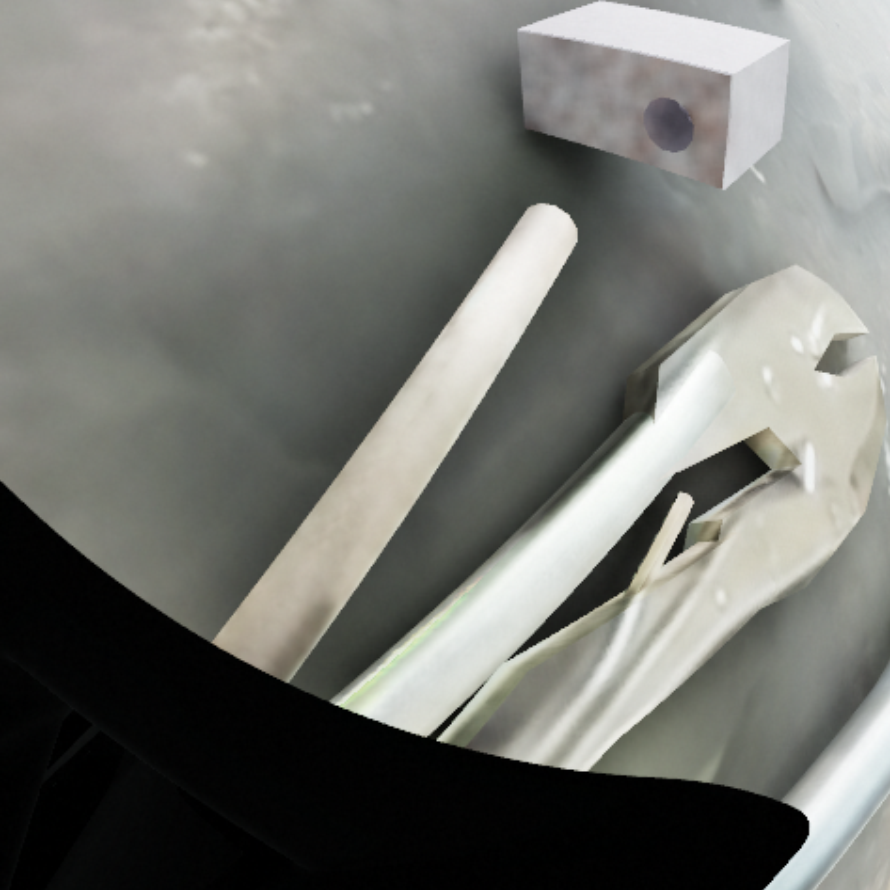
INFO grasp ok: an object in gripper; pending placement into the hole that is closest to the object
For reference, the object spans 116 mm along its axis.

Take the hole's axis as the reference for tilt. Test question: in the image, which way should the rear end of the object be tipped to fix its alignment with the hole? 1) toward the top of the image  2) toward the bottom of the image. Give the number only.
1
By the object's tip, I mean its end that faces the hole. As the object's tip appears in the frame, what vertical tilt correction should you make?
Tip tilted down
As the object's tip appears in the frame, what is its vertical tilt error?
Tip tilted up
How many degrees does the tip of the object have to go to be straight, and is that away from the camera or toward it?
4.6°, toward the camera
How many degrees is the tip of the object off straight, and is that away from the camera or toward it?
4.6°, away from the camera
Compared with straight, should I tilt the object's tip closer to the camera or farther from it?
Closer to the camera.
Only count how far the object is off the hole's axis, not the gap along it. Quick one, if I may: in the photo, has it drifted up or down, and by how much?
Down, 3 mm
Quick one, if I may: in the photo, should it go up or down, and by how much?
Up, 3 mm
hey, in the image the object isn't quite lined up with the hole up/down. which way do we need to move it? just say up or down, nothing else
up
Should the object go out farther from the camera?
No
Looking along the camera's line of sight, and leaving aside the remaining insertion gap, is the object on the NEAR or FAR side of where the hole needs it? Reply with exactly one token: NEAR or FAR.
FAR
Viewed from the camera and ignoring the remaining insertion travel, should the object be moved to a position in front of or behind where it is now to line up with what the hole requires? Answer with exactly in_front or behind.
in_front
